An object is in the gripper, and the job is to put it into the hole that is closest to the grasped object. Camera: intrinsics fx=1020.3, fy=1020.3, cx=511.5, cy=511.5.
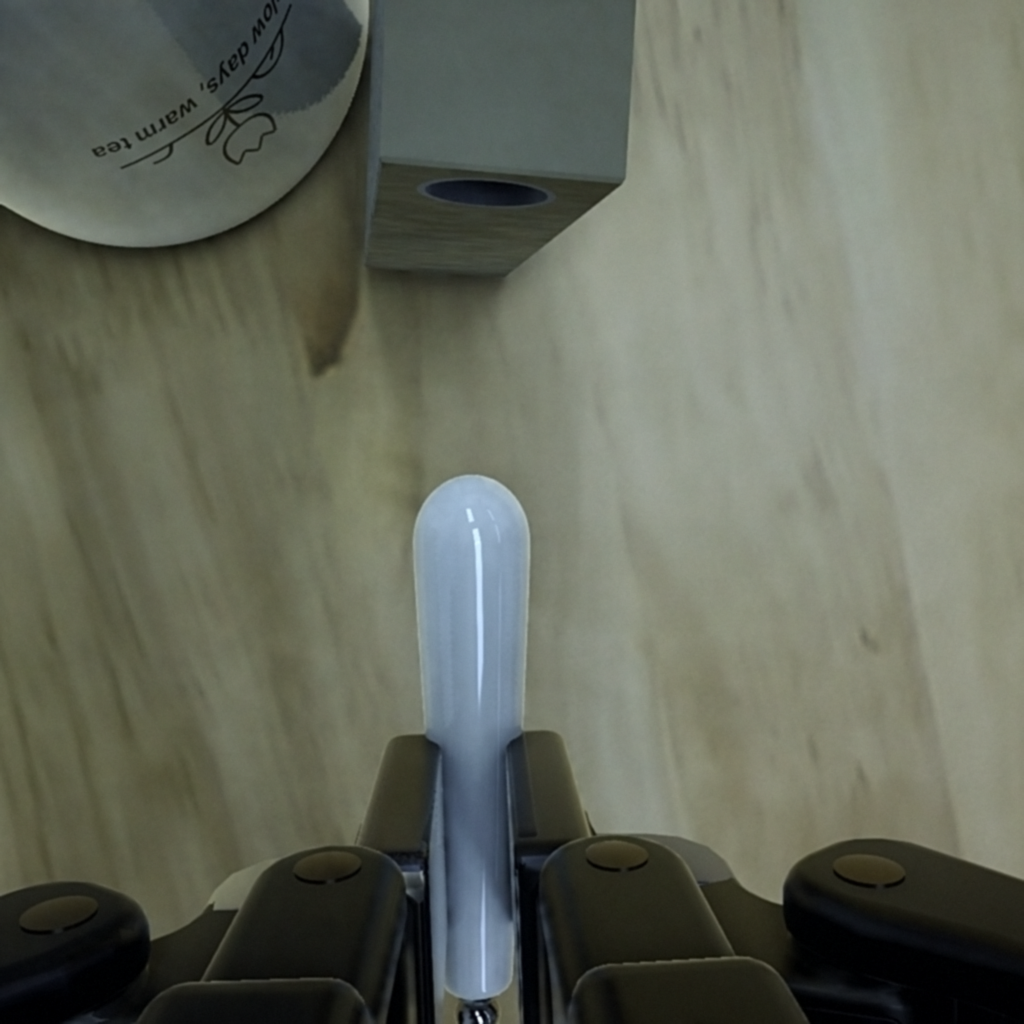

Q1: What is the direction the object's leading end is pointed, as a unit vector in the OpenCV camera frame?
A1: [-0.01, -1.00, -0.05]
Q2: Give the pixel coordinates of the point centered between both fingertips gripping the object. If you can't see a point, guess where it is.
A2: (477, 817)
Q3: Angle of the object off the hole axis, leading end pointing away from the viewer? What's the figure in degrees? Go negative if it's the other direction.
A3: 3
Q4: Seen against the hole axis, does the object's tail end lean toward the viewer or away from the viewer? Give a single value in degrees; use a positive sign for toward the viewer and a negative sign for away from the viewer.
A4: 3
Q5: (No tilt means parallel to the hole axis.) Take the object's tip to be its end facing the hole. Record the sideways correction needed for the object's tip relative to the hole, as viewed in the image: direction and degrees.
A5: Right, 3°
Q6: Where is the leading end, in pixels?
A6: (471, 475)
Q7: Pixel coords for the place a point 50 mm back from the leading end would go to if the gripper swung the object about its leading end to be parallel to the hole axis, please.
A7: (451, 888)
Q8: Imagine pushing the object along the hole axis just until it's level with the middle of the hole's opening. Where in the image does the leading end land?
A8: (484, 189)
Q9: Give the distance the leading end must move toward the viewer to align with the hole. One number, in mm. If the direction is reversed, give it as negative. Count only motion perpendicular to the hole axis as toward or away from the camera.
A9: -2
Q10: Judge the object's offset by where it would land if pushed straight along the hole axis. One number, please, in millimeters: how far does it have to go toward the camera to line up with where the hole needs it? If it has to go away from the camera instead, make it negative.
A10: -2 mm
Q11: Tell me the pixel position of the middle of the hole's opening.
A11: (486, 193)
